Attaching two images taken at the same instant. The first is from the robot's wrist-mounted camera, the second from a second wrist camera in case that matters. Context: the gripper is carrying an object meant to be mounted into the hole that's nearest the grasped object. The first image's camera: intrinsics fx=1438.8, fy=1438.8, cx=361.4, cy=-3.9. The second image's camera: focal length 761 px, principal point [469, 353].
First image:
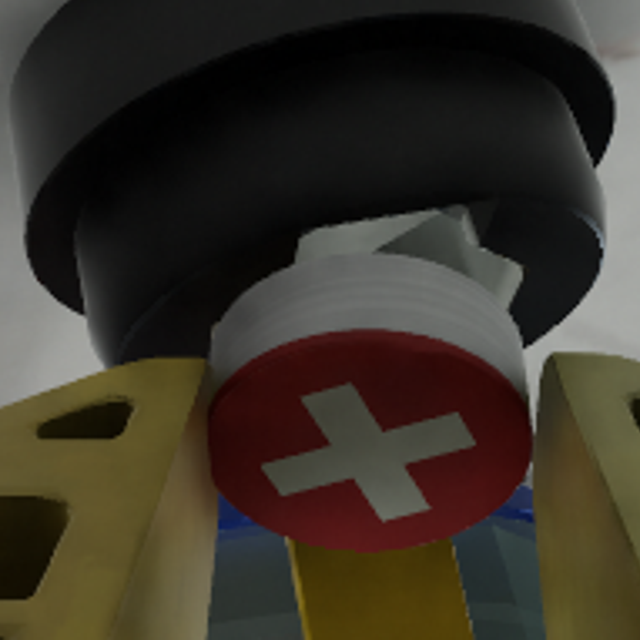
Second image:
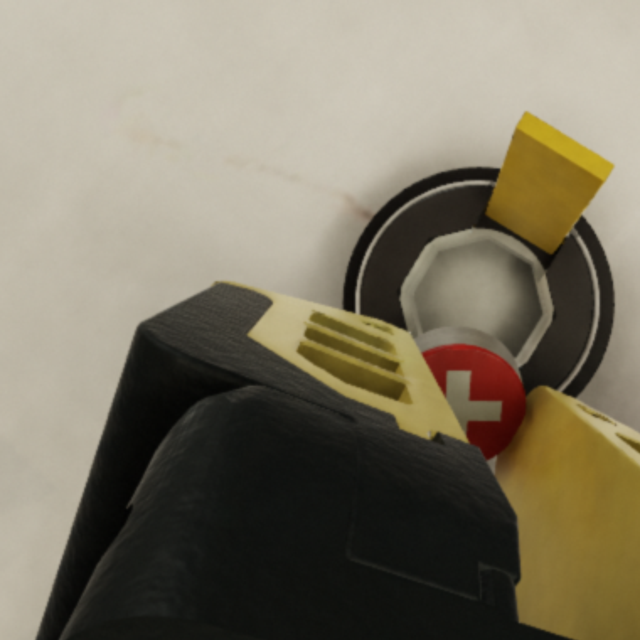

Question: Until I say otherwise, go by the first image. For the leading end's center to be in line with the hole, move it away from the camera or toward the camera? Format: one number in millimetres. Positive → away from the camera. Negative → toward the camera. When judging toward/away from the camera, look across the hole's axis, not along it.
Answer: 12

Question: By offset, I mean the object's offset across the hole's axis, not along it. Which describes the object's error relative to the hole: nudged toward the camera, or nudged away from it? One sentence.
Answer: It's nudged toward the camera.

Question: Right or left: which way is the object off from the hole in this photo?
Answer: It's off to the left.

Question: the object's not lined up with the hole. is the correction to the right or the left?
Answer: to the right

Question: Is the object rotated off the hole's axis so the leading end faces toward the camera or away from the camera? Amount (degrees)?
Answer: Away, 20.6°

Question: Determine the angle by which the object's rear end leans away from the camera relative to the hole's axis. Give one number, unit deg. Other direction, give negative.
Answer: -20.6
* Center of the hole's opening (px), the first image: [369, 316]
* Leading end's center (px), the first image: [366, 360]
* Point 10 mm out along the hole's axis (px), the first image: [402, 434]
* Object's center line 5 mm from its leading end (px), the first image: [367, 418]
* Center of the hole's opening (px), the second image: [471, 313]
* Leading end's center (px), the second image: [454, 386]
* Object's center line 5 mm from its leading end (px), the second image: [455, 401]
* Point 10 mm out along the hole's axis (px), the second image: [469, 313]
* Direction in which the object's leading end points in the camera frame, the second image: [-0.06, -0.44, 0.90]
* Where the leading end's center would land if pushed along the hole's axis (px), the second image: [456, 381]
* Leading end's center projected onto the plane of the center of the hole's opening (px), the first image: [338, 256]

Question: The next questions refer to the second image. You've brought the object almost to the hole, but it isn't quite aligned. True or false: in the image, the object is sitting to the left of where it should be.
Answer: True

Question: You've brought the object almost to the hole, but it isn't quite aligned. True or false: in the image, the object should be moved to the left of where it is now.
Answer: False
